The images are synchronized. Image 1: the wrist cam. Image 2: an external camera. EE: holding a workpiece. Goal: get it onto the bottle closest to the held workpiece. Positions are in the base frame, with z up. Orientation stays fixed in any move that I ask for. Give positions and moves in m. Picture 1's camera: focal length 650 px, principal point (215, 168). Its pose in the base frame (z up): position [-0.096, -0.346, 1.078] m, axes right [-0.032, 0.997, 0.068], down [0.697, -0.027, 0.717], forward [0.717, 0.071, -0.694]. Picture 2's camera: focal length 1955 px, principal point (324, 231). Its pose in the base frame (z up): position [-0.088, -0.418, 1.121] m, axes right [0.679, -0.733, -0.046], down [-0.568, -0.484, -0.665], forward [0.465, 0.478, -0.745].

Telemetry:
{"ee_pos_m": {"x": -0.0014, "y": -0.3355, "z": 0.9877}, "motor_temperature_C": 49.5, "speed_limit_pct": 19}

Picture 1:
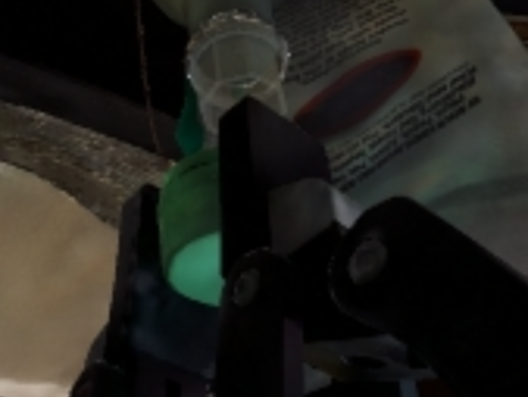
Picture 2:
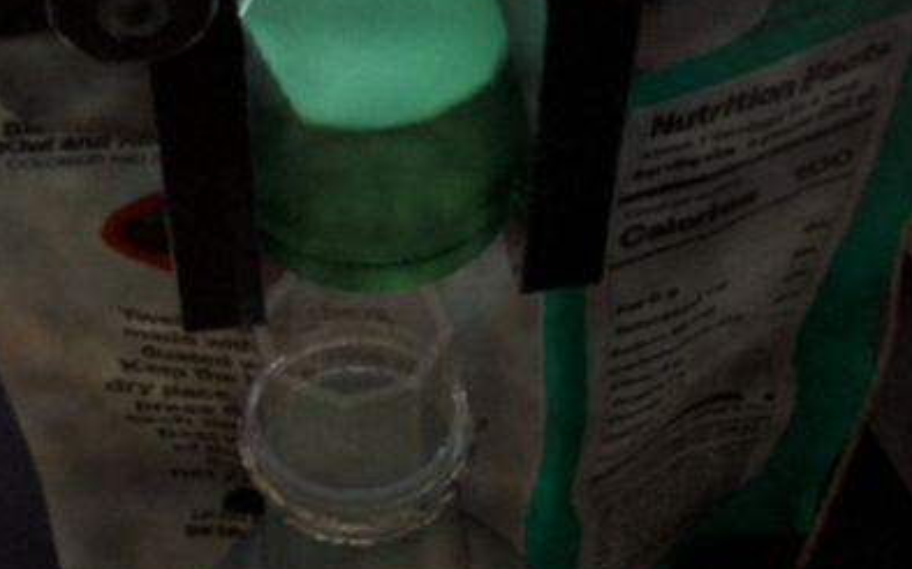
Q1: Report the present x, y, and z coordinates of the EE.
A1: {"x": -0.0014, "y": -0.3355, "z": 0.9877}
